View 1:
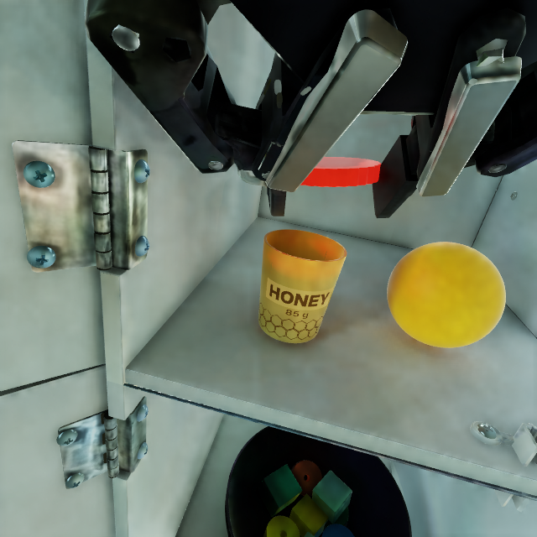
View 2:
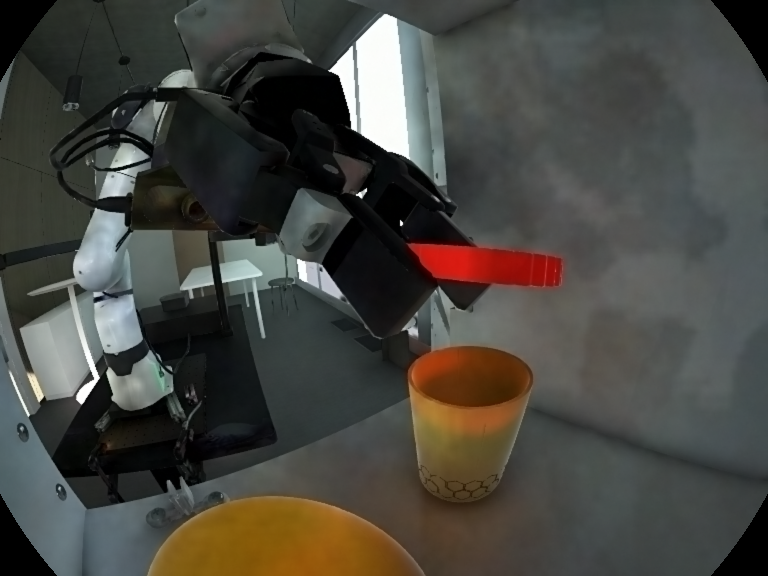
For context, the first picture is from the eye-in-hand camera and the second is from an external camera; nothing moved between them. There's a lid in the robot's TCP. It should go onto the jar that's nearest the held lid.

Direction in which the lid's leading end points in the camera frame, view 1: [0.01, 0.91, 0.41]
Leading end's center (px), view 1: (327, 177)
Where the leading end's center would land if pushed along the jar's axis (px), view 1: (312, 242)
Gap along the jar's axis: 35 mm
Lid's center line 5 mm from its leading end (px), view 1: (328, 167)
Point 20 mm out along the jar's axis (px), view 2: (473, 318)
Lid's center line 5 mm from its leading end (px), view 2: (479, 259)
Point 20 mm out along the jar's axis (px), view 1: (313, 207)
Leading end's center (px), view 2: (477, 276)

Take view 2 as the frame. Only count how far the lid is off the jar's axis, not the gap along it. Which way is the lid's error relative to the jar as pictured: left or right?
Right
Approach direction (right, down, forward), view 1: [-0.15, 0.89, 0.42]
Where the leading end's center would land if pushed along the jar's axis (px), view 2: (473, 379)
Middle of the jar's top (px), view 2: (471, 371)

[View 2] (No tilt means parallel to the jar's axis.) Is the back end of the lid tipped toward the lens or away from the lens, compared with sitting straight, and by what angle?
Away from the lens, 8°

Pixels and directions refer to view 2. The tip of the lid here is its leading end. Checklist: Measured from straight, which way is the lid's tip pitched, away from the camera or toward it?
The tip is pitched 8° toward the camera.

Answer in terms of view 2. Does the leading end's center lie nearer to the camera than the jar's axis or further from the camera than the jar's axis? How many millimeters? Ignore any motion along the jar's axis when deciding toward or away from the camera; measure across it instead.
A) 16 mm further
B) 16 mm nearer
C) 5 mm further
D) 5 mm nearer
D
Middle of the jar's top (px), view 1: (305, 243)
